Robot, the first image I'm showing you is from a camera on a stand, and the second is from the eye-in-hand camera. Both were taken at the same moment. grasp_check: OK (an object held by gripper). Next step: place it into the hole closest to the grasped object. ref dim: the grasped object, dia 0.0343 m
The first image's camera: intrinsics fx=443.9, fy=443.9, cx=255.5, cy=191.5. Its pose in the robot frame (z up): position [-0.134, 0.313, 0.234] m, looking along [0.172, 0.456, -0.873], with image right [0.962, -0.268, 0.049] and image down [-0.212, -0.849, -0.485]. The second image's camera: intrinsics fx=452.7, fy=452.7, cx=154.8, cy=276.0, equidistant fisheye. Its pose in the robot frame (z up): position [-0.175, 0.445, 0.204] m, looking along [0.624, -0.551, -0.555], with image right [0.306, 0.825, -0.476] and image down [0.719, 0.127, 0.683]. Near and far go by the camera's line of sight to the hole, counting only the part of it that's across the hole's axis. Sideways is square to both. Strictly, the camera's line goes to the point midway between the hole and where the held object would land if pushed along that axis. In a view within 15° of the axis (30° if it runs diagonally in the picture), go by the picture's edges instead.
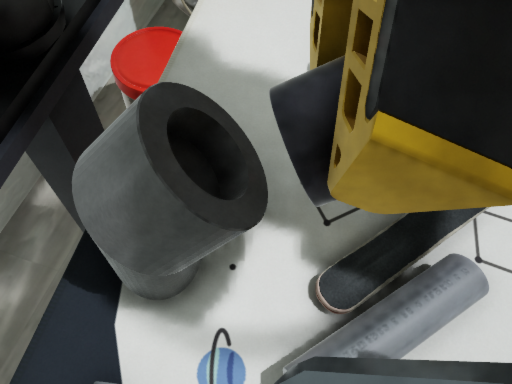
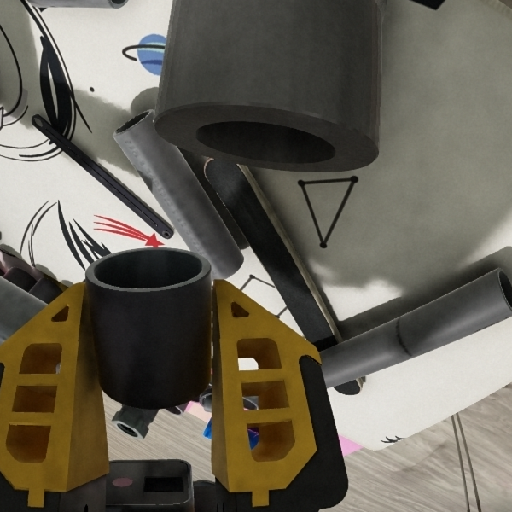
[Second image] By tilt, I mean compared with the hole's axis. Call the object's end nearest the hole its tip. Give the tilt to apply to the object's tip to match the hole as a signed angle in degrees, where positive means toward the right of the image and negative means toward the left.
+9°
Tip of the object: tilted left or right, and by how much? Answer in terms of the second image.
Left by 9°
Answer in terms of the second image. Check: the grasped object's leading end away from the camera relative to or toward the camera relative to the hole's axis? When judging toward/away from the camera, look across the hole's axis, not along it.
away
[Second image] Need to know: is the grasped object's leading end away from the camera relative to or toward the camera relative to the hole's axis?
away
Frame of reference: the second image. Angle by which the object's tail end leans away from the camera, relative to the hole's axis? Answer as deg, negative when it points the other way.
20
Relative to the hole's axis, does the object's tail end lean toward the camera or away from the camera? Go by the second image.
away
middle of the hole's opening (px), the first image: (210, 152)
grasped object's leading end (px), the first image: (293, 148)
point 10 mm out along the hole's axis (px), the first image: (230, 137)
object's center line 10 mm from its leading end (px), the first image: (328, 134)
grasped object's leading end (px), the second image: (147, 266)
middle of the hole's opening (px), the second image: (265, 144)
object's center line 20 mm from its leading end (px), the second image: (151, 331)
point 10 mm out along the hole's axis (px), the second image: (260, 180)
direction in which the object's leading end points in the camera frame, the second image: [-0.05, -0.93, -0.37]
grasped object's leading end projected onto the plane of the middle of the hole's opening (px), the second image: (167, 133)
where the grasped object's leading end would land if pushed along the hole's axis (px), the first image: (203, 209)
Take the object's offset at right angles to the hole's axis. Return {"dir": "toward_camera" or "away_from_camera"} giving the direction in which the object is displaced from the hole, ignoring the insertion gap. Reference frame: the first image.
{"dir": "toward_camera"}
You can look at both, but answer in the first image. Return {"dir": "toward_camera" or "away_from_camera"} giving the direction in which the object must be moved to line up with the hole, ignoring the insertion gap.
{"dir": "away_from_camera"}
